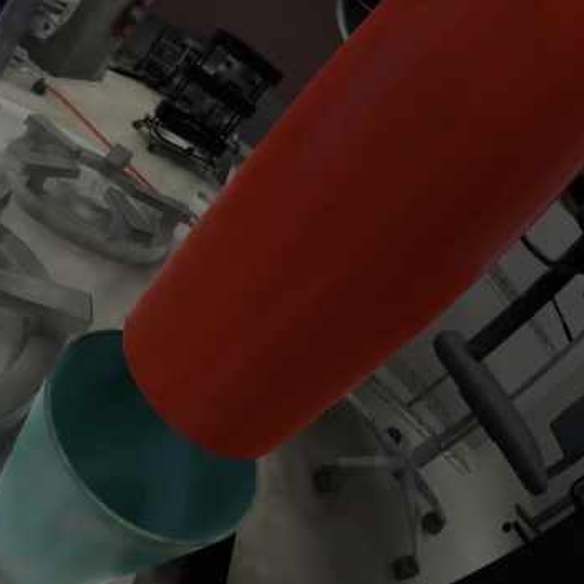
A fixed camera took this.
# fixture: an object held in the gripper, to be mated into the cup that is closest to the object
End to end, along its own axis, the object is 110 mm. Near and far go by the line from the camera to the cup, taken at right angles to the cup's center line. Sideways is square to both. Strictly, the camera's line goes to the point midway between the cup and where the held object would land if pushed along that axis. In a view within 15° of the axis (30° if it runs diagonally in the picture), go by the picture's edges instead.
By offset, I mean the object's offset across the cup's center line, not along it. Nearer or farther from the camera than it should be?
farther
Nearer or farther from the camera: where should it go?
nearer
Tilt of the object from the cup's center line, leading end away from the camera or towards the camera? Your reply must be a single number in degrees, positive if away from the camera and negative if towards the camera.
1
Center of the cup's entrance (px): (164, 425)
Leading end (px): (207, 374)
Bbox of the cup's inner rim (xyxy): [51, 332, 255, 538]
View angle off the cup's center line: 49°
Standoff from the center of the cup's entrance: 14 mm
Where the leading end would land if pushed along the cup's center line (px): (164, 416)
